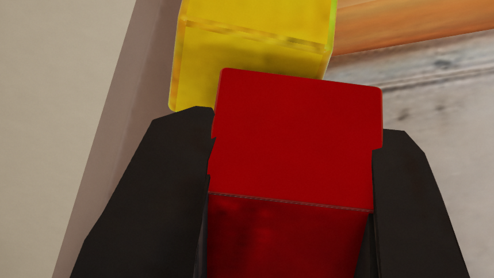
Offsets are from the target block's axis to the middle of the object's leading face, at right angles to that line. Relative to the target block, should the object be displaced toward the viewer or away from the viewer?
Toward the viewer
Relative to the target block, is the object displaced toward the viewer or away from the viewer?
Away from the viewer
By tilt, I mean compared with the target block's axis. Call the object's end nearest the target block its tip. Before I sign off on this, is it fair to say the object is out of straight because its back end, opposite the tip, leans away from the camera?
No
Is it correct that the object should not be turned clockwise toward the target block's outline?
No
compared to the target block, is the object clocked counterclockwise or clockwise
counterclockwise
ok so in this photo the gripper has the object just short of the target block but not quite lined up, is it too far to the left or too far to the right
too far to the right
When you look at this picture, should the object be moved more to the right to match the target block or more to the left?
left
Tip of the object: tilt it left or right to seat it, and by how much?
Right by 2°
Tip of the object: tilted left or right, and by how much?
Left by 2°
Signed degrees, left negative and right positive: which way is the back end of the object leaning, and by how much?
+2°
